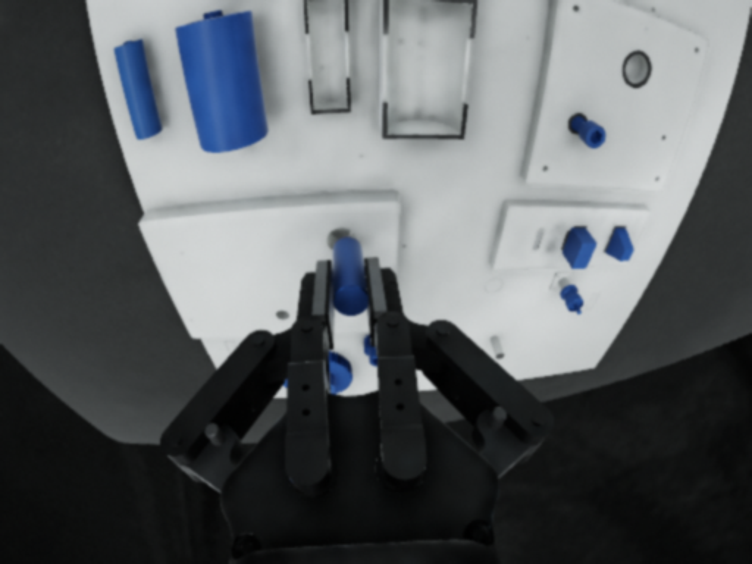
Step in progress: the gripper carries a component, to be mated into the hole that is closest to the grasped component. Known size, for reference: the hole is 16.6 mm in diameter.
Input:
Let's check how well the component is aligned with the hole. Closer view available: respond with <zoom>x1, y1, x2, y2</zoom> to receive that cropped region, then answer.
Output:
<zoom>240, 180, 410, 350</zoom>
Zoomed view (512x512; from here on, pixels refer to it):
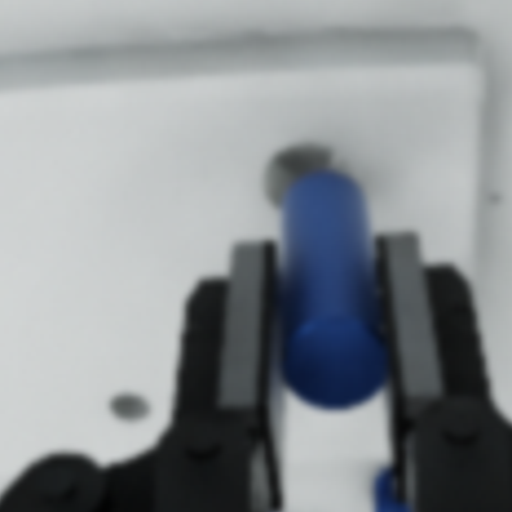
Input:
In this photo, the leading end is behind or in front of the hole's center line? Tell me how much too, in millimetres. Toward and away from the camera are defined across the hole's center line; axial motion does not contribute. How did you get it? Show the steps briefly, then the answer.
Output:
Leading end at (324, 209), hole at (307, 182)
Gap along the axis ≈ 7.8 mm
Pushed straight in, it lands at (323, 183)
Its miss has a component of 1.6 px away from the viewer
Scale that way ≈ 4.33 px/mm
Offset = 1.6 / 4.33 = 0.4 mm
Answer: 0.4 mm behind
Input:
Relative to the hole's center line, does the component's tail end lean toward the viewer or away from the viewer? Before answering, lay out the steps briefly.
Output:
Leading end at (324, 209)
30 mm back along its center line: (330, 295)
If it were straight, that would be at (327, 326)
The difference has a component of 28.8 px toward the viewer
At about 4.59 px/mm, that's 28.8 / 4.59 = 6.3 mm
Its tail end leans asin(6.3 / 30) = 12° that way, so its leading end points away from the viewer
Answer: toward
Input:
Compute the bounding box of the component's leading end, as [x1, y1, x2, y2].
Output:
[280, 169, 368, 248]
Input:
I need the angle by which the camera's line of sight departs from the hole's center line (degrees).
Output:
37
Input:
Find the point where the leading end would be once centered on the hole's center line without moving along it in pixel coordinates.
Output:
(307, 208)
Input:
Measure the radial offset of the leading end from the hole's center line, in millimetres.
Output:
3.0
